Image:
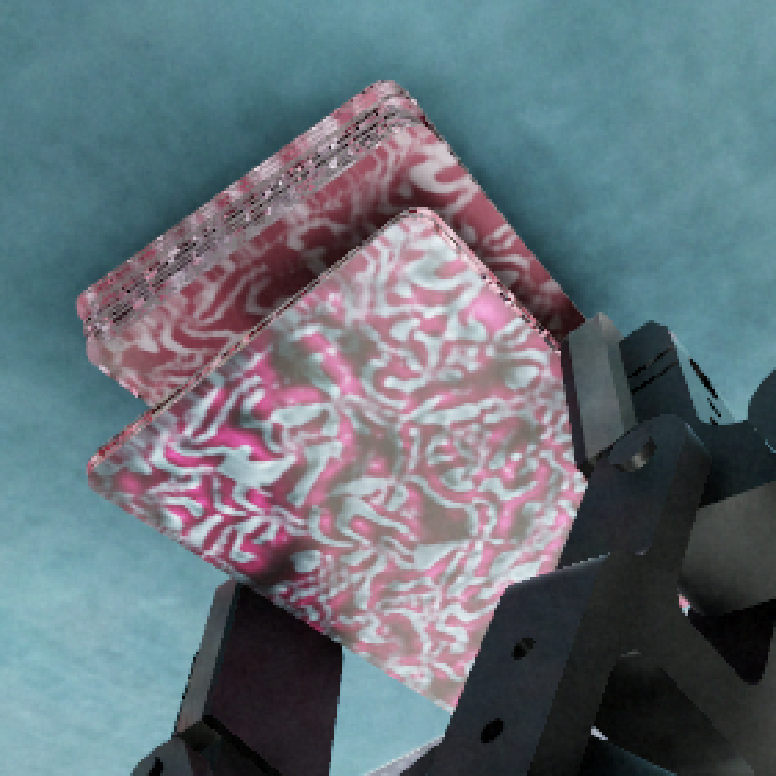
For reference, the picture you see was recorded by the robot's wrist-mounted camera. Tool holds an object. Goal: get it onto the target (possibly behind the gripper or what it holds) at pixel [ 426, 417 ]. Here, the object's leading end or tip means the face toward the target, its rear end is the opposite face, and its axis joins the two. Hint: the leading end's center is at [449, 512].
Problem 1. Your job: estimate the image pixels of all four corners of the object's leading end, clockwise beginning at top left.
[78, 463], [419, 196], [757, 552], [469, 720]
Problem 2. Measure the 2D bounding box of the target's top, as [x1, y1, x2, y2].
[81, 111, 708, 619]
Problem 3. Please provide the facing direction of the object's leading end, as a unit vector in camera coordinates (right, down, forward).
[-0.15, -0.71, 0.69]
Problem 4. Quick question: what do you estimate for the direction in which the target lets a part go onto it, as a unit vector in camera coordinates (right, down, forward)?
[-0.16, -0.74, 0.65]
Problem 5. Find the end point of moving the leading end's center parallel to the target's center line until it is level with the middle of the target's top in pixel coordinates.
[424, 415]
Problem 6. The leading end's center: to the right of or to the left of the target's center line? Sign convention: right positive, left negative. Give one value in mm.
-0.2
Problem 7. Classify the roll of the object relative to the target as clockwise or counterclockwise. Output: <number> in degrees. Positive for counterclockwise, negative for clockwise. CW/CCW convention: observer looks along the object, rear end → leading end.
3
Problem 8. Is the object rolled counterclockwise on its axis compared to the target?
Yes
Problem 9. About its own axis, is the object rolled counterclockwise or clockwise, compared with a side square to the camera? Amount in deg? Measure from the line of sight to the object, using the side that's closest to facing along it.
Counterclockwise, 27°
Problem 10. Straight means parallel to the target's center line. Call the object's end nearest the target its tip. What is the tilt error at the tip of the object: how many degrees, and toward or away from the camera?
3° away from the camera
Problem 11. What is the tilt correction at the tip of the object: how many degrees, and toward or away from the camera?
3° toward the camera
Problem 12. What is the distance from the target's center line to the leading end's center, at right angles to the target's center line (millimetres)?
0.6 mm
